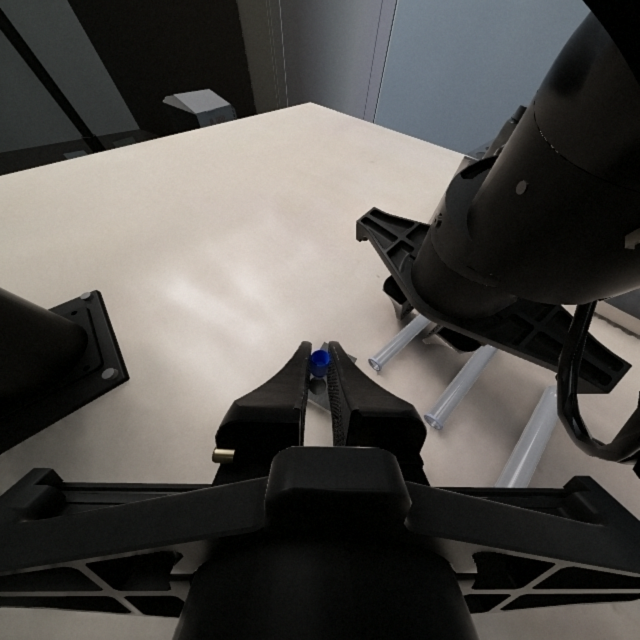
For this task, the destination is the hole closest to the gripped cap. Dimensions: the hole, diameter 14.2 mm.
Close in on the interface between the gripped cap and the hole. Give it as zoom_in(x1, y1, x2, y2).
zoom_in(260, 320, 360, 420)
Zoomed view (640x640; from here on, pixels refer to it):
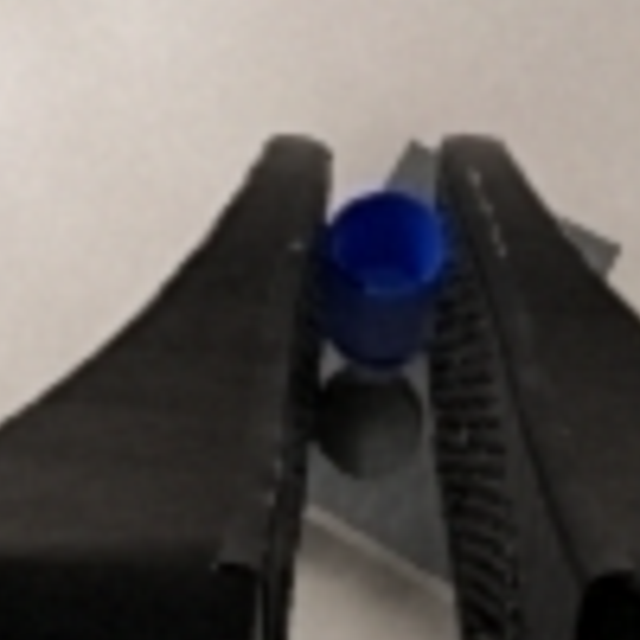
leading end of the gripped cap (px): (378, 330)
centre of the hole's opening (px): (367, 418)
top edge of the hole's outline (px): (368, 361)
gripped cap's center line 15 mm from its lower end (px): (386, 248)
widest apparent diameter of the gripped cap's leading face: 105 px
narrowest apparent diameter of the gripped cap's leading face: 94 px
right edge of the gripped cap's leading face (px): (431, 331)
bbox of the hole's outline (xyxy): [310, 361, 424, 478]
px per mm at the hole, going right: 8.0
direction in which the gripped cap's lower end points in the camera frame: [-0.05, 0.71, 0.71]
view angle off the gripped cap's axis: 30°
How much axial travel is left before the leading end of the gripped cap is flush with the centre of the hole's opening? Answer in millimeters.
Can't tell exactly when looking along the axis: roughly 20 to 37 mm. A side view would settle it.
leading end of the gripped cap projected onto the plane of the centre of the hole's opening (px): (371, 406)
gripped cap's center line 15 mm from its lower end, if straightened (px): (382, 284)
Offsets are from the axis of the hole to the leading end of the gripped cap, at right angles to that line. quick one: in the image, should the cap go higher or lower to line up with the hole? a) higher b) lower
b
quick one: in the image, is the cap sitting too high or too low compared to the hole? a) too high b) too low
a
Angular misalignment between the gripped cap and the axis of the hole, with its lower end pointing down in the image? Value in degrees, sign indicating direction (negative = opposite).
+14
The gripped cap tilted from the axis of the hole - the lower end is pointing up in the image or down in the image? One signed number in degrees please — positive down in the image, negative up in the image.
+14
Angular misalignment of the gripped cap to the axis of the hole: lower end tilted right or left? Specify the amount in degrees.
left, 1°
